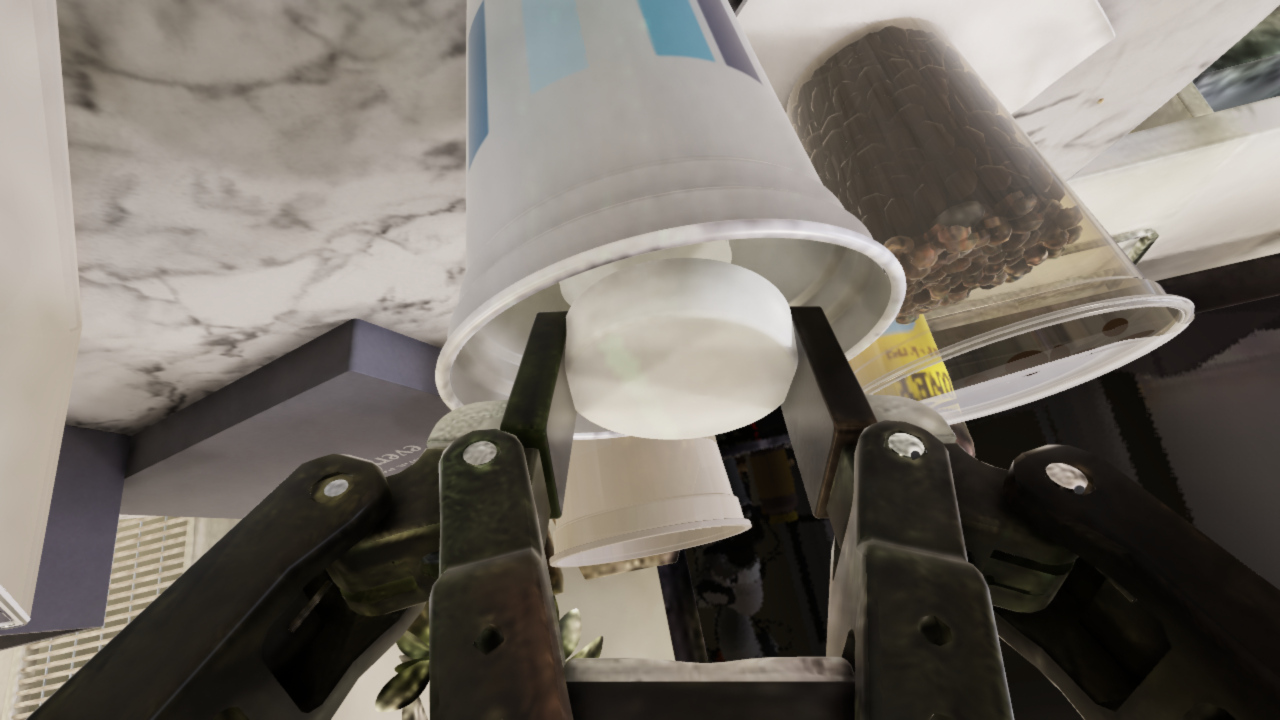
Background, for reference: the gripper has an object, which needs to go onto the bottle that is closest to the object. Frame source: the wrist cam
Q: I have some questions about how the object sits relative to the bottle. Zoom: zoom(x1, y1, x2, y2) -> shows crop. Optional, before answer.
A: zoom(530, 100, 880, 450)
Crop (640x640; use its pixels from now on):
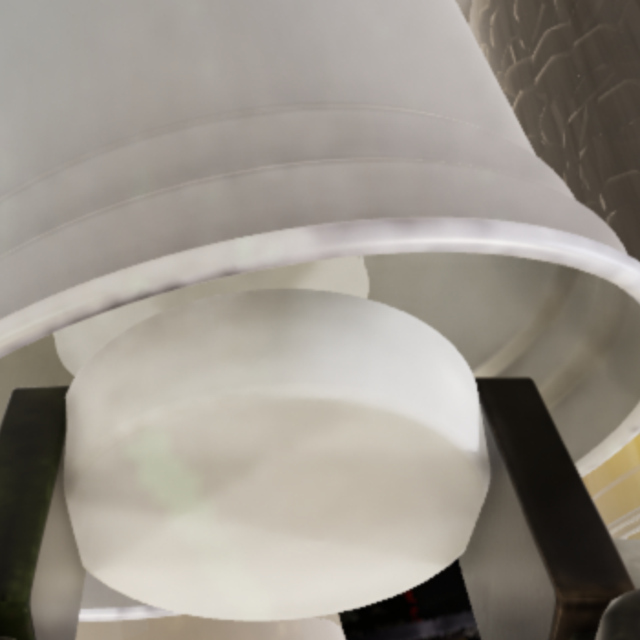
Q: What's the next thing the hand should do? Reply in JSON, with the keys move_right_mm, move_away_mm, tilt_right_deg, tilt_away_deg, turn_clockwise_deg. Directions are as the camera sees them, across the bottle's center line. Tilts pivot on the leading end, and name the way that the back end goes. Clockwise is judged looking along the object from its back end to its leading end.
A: {"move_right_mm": -3.6, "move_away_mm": 8.1, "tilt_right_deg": 8, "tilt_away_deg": 13, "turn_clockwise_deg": 0}
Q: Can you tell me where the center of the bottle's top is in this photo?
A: [213, 324]
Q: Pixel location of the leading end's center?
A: [268, 430]
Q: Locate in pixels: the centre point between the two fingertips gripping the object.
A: [267, 444]
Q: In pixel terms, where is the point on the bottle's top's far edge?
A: [230, 392]
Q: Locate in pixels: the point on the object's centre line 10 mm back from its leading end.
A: [272, 503]
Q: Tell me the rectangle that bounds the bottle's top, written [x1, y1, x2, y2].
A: [57, 227, 370, 400]
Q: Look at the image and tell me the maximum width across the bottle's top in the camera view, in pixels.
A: 319 px
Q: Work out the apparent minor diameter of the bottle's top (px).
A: 162 px
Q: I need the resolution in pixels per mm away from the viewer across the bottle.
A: 3.9
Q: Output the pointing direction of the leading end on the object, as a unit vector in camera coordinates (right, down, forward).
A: [-0.02, -0.83, 0.56]
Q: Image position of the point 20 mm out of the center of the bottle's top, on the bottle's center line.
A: [244, 465]
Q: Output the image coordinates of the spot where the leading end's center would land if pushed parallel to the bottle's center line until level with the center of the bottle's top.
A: [234, 285]
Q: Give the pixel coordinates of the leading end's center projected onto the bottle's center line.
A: [243, 463]
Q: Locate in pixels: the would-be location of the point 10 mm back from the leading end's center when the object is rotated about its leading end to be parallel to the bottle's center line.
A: [286, 510]
